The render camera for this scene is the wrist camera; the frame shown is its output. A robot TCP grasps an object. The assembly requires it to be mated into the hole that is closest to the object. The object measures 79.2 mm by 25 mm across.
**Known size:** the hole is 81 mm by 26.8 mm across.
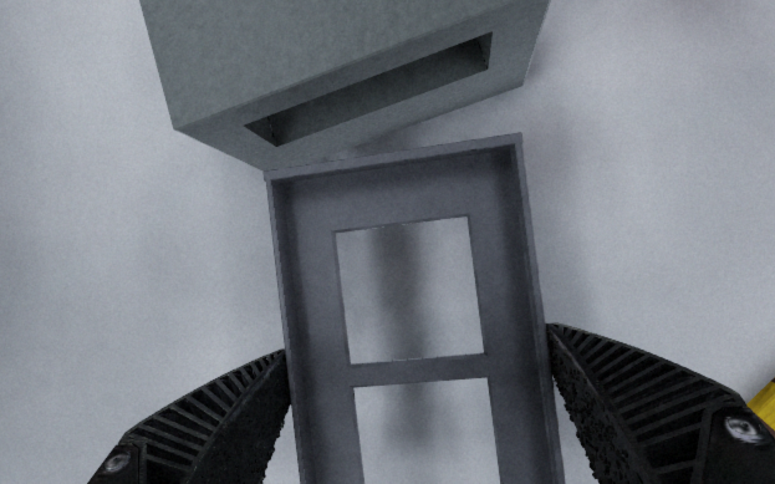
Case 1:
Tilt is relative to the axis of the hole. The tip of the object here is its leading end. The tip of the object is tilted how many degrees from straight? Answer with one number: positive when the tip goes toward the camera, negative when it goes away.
+4.3°

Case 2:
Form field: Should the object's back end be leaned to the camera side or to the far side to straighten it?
The back end should be leaned 4.3° to the camera side.

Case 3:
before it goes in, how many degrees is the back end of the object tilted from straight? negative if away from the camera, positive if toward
-4.3°

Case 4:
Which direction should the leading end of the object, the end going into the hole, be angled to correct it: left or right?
left

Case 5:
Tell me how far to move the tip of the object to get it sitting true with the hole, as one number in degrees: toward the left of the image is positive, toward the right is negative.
10.7°

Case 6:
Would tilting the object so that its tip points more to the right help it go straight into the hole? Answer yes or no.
no
